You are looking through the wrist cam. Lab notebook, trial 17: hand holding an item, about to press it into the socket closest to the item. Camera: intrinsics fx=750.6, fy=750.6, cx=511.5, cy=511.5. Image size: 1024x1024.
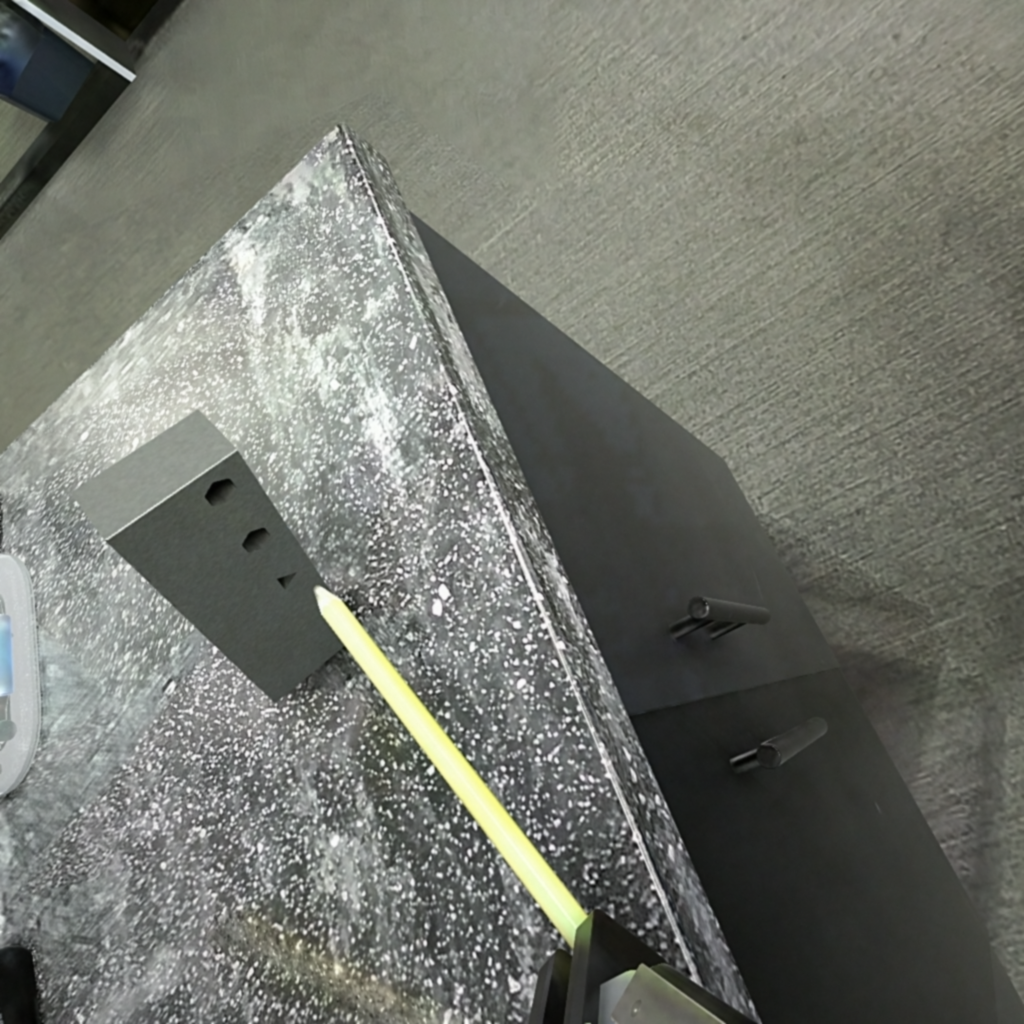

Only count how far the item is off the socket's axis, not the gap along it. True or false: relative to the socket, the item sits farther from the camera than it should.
True
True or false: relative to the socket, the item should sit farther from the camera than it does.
False
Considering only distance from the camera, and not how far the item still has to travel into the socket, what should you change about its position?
Move it closer to the camera
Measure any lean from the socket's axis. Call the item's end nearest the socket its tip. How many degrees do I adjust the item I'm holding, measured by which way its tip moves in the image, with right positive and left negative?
-4°
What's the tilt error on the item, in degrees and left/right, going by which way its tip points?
4° right
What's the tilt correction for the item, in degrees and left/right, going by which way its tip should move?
4° left
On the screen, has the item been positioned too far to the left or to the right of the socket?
It has been positioned too far to the right.
